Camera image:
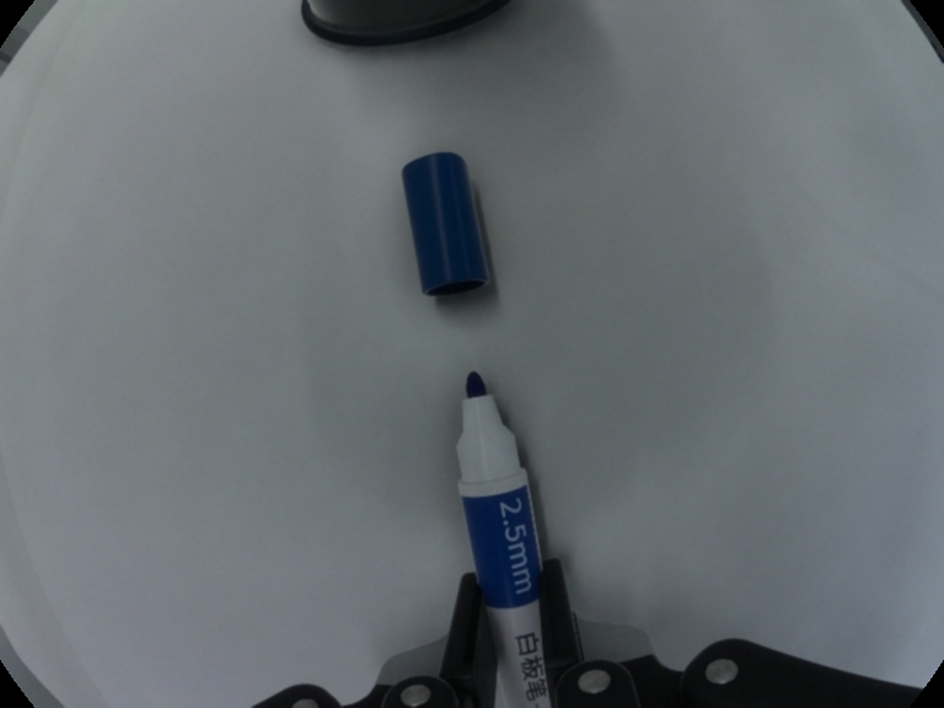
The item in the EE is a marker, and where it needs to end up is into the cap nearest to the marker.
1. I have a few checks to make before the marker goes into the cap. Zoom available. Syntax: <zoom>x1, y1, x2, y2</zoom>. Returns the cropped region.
<zoom>260, 190, 590, 520</zoom>
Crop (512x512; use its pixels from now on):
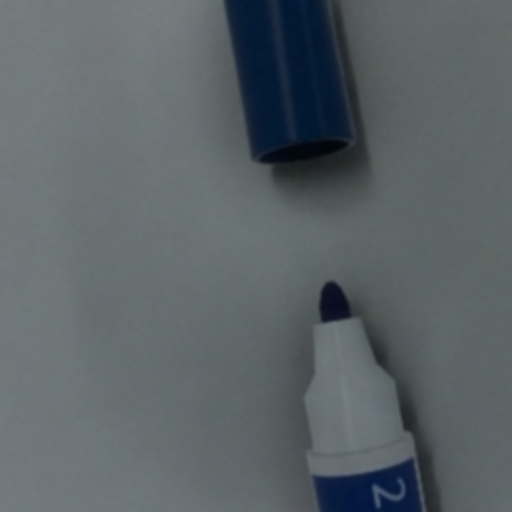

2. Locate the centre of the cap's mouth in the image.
(303, 152)

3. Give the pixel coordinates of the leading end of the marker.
(329, 281)

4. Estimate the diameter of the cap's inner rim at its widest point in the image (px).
90 px

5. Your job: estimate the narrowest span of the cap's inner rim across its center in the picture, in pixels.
17 px

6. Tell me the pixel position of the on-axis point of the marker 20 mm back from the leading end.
(354, 415)

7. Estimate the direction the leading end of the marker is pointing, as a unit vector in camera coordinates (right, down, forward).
[-0.18, -0.97, 0.15]

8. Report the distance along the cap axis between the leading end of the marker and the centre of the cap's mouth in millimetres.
19.8 mm

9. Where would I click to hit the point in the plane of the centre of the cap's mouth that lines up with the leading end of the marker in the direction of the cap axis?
(305, 149)
